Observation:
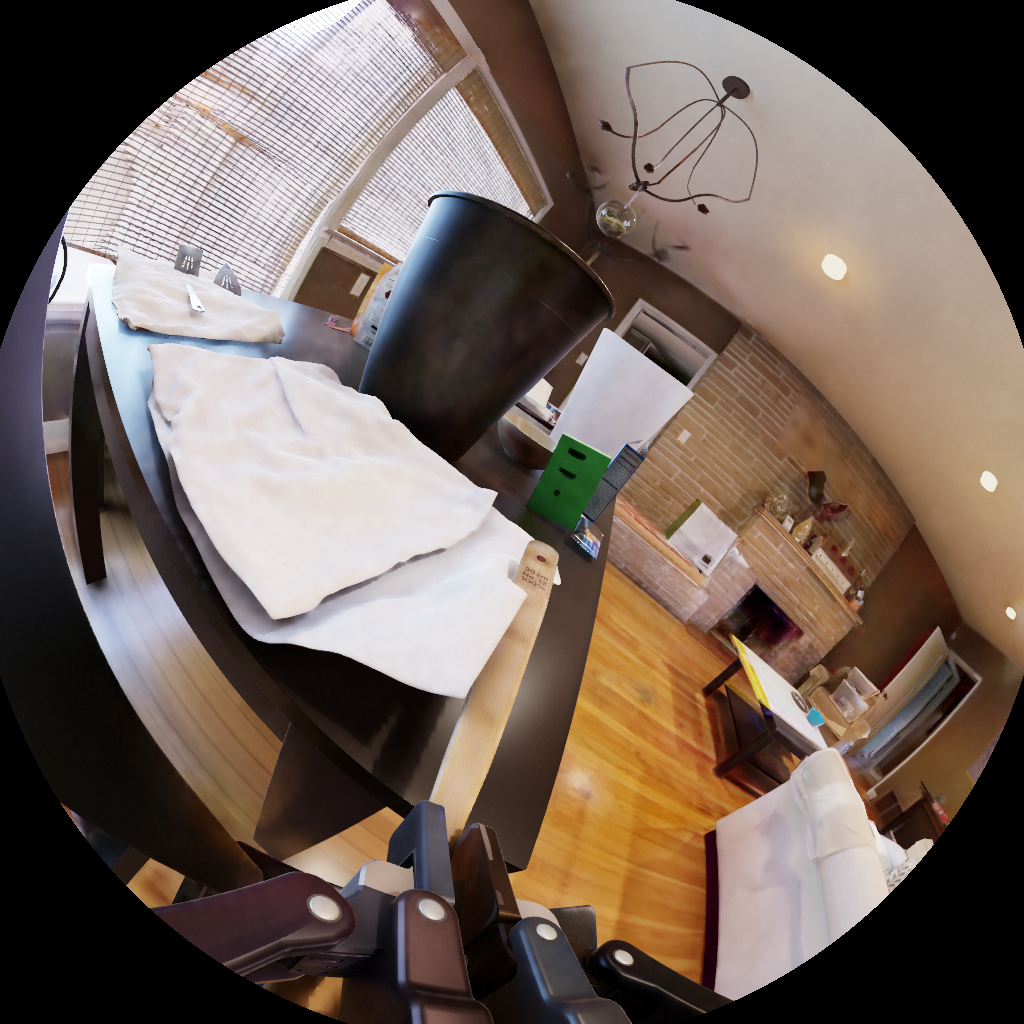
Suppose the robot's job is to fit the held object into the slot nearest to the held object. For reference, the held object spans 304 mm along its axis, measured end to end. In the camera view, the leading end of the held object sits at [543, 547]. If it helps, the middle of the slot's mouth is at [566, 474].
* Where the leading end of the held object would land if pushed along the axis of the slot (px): [565, 478]
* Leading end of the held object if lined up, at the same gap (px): [545, 540]

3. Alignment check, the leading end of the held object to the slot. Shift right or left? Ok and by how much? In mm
Right, 1.1 mm
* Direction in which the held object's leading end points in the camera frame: [0.22, -0.38, 0.90]
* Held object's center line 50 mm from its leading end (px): [529, 589]

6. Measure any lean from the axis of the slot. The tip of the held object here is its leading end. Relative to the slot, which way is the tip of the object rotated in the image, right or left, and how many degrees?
Right, 2 degrees
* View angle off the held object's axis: 29°

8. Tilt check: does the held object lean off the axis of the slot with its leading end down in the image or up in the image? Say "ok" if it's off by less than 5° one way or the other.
Up

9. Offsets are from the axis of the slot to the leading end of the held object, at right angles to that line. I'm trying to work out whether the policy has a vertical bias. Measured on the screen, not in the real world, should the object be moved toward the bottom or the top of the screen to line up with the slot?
Top

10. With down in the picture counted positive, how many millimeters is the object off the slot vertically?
5.2 mm
